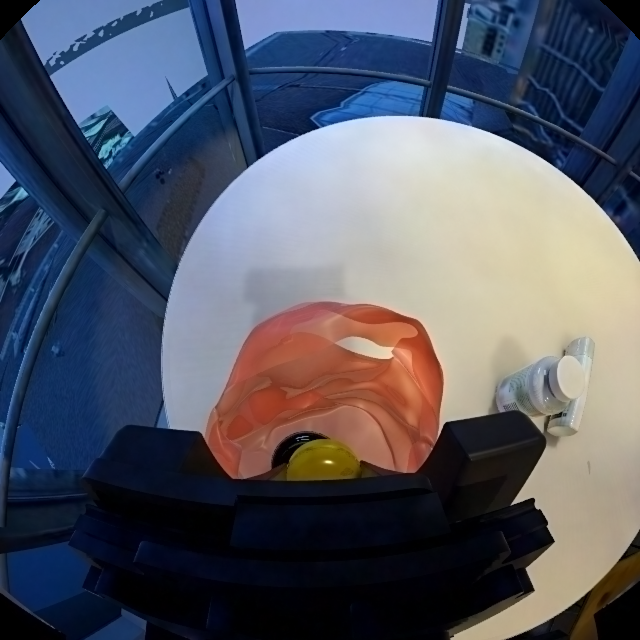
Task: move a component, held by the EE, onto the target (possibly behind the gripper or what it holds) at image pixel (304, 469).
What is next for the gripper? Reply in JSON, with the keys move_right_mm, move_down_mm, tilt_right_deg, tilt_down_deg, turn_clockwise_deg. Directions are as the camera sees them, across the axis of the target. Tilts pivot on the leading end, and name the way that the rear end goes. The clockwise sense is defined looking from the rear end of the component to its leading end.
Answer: {"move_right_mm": -11.5, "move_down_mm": 0.1, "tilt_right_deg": -1, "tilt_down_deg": -20, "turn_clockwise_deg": 0}

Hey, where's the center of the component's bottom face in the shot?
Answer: [323, 471]

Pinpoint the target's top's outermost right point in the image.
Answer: [331, 469]

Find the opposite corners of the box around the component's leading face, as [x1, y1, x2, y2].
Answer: [287, 439, 360, 501]

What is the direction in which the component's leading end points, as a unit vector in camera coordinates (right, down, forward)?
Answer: [0.00, 0.07, 1.00]

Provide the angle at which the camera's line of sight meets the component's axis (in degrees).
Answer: 26 degrees

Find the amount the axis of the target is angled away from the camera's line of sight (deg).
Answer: 7 degrees

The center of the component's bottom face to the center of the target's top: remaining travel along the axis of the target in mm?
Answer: Hard to tell when looking along the axis: about 10 to 29 mm. A side view would settle it.

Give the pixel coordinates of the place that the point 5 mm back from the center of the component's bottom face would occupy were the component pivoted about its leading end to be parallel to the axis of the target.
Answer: [323, 472]

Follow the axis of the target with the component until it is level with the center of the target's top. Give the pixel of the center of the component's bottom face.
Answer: [324, 469]
